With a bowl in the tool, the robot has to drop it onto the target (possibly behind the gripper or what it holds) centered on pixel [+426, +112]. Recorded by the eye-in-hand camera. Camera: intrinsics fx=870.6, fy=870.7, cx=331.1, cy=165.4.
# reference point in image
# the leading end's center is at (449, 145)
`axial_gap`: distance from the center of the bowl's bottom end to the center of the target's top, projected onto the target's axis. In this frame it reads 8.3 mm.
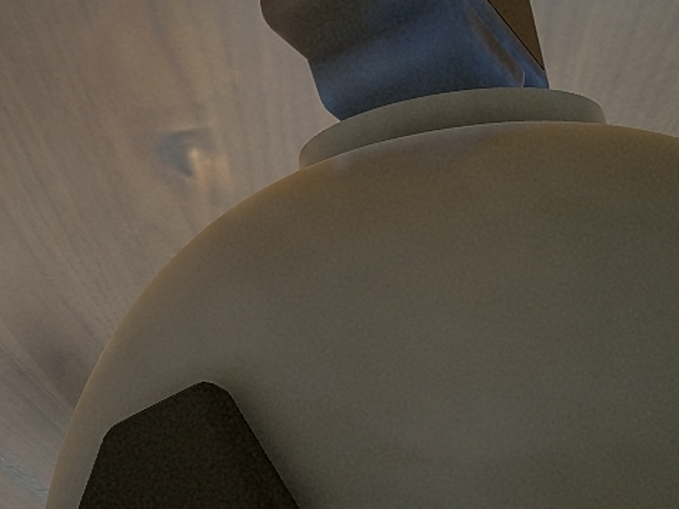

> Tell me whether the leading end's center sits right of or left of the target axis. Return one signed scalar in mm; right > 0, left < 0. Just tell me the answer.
+3.2
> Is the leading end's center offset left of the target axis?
no
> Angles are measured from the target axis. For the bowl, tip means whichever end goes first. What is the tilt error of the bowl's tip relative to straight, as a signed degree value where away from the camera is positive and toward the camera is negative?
-15°
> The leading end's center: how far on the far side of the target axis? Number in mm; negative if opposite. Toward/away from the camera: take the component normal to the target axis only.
-0.5
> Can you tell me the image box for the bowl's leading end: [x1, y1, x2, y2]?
[299, 86, 604, 187]
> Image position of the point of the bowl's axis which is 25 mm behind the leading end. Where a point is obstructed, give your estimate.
(469, 281)
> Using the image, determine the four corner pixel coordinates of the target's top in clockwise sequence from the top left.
(328, 115), (470, 51), (522, 109), (389, 162)
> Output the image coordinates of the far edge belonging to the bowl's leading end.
(454, 182)
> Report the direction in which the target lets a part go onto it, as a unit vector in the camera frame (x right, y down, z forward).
[-0.07, -0.85, 0.52]
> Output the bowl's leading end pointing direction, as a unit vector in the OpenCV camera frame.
[-0.10, -0.95, 0.29]
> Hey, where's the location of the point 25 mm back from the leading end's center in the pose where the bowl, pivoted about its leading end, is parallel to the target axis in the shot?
(469, 270)
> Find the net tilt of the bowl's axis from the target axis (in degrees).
15°
